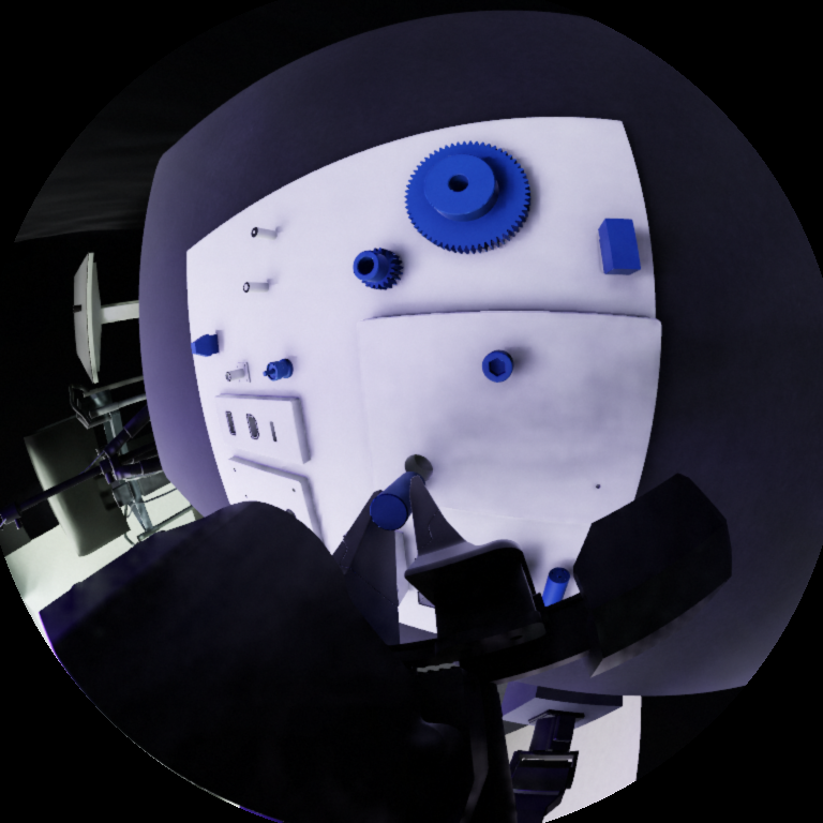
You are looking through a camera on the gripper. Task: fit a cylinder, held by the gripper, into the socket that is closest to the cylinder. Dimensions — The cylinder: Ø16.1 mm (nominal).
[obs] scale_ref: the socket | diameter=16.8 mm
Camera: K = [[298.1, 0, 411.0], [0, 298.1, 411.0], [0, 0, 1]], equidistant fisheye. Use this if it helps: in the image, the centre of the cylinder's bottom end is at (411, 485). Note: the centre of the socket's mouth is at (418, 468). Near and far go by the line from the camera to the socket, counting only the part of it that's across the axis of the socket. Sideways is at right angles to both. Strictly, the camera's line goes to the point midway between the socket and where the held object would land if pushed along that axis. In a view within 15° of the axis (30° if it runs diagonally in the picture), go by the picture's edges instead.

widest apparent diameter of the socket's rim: 30 px
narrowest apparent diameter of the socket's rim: 25 px
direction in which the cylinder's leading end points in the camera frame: [0.19, 0.01, 0.98]
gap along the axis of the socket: 3.7 mm
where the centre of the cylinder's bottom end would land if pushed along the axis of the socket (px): (414, 482)
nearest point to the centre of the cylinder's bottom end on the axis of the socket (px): (415, 471)
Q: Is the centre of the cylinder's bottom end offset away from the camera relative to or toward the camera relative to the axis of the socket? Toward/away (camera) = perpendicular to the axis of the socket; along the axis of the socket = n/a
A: away
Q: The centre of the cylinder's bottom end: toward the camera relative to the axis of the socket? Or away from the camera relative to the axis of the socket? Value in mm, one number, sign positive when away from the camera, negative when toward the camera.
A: 9.3
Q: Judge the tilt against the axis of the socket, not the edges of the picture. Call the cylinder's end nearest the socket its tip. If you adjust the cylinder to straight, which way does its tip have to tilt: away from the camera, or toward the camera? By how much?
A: Toward the camera, 22 degrees
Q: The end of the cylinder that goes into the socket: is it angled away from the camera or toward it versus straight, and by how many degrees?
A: Away from the camera, 22°
